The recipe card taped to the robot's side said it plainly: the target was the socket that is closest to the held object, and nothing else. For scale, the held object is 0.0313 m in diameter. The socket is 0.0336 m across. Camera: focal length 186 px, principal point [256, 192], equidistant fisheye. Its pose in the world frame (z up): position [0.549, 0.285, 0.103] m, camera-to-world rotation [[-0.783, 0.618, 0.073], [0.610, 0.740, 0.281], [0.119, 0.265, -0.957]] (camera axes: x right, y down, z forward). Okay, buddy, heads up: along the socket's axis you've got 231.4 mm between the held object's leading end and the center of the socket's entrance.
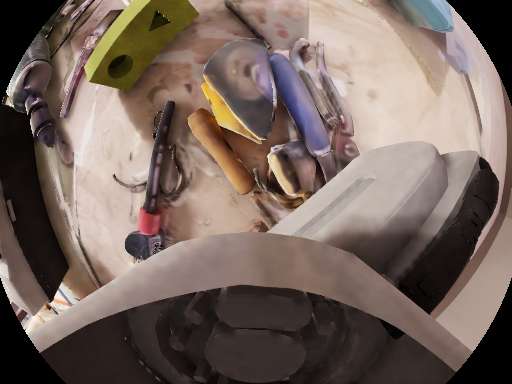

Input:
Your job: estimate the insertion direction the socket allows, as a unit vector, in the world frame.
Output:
[0.00, -0.97, -0.25]
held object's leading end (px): [244, 230]
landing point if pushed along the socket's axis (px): [125, 63]
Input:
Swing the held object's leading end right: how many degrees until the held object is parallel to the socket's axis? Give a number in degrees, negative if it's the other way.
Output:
+5.4
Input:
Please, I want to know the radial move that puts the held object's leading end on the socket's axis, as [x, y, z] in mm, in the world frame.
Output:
[6.8, -0.4, 1.7]
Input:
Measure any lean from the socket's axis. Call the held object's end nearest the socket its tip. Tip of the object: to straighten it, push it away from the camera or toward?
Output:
Away
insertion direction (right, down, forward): [-0.62, -0.78, -0.03]
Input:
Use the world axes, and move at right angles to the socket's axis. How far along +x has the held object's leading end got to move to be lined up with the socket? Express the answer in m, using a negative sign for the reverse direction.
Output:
+0.0068
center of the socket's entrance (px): [120, 67]
